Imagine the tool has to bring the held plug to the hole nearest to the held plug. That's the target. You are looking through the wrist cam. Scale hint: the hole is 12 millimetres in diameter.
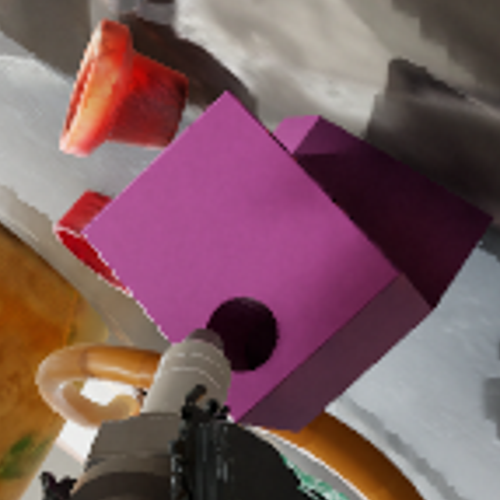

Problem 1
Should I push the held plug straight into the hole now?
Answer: No. Swing the held plug's tail end 29° up in the image and 22° away from the camera, pivoting on its leading end. Shift the held plug 3.4 mm up in the image and 1.3 mm towards the camera. Then slide it straight in.
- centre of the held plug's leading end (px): x=204, y=344
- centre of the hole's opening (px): x=241, y=334
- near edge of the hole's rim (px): x=275, y=347
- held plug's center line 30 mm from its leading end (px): x=168, y=456
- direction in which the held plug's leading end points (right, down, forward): [0.23, -0.45, 0.86]
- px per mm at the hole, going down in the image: 6.3
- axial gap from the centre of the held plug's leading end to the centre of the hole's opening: 10.7 mm
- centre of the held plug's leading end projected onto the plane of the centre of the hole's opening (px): x=226, y=351
